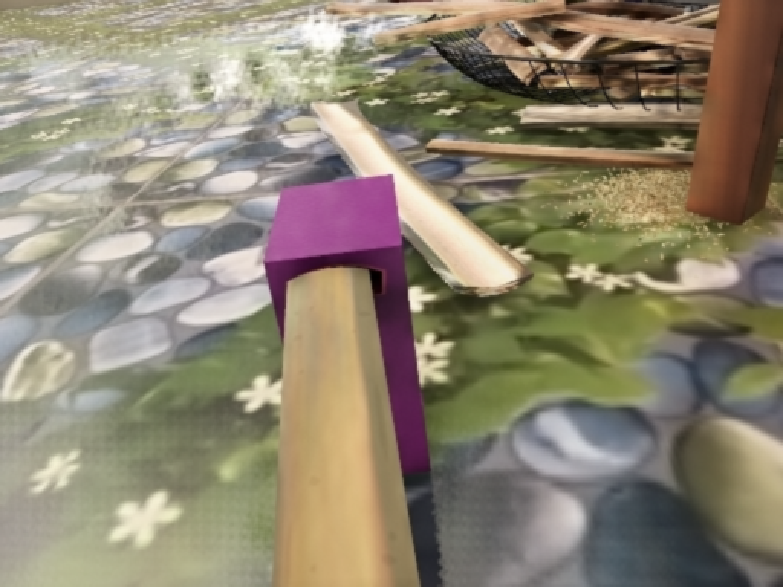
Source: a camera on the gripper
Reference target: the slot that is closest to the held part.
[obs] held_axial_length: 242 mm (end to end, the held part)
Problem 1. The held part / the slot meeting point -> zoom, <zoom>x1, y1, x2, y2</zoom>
<zoom>250, 230, 540, 520</zoom>
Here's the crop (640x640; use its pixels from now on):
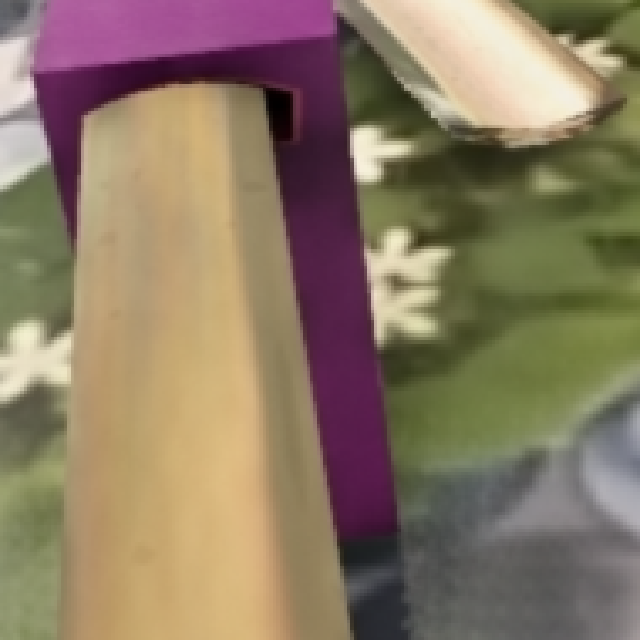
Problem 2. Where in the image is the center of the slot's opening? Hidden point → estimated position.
[192, 117]
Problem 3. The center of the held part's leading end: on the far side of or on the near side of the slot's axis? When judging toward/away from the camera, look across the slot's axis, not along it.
Near side
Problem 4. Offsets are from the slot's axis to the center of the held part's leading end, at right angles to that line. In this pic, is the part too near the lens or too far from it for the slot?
Too near
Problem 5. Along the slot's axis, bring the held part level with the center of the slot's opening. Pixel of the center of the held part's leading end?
[175, 102]
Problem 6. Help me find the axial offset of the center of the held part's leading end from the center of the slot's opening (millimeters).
2.0 mm
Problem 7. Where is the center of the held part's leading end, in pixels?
[174, 109]
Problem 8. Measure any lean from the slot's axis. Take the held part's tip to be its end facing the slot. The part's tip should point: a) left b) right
b
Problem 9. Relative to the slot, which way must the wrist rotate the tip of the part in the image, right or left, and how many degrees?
Right, 3 degrees
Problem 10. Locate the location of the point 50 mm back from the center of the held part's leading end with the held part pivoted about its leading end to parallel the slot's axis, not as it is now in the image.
[156, 357]
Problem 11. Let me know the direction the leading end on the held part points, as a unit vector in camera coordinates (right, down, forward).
[-0.10, -0.49, 0.86]
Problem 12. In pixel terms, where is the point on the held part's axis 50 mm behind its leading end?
[188, 361]
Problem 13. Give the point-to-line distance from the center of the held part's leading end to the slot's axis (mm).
3.0 mm
